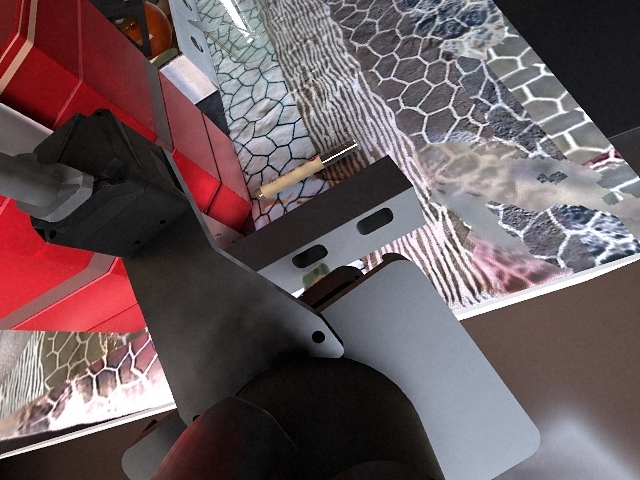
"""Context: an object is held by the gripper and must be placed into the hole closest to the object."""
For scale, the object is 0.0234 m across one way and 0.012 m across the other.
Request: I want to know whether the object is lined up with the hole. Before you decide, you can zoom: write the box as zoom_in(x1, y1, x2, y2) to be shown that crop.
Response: zoom_in(250, 210, 350, 310)
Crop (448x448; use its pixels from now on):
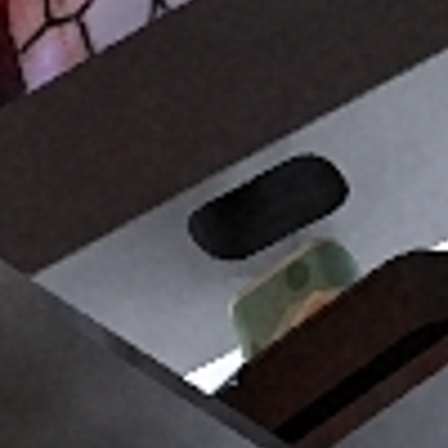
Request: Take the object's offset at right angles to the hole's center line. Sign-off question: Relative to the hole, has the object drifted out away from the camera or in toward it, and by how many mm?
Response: Out away from the camera, 5 mm
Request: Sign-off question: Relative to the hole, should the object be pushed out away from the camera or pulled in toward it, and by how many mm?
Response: In toward the camera, 5 mm
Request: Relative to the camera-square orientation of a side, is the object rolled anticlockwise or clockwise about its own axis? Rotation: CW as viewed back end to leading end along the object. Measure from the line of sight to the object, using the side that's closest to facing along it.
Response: Anticlockwise
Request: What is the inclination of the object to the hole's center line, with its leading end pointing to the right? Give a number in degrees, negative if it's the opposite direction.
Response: -3
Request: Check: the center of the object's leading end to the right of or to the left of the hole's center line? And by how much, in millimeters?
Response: 0 mm
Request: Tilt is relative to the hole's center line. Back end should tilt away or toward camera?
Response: away
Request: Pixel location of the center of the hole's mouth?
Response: (268, 209)
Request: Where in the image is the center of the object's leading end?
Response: (291, 284)
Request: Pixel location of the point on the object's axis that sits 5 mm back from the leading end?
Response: (298, 302)
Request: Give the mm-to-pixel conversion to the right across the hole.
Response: 5.7
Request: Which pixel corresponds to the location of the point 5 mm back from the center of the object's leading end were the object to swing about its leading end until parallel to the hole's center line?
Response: (297, 306)
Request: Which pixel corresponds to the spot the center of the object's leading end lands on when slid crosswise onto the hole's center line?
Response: (284, 267)
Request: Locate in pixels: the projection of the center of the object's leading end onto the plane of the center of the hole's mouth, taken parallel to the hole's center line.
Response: (275, 226)
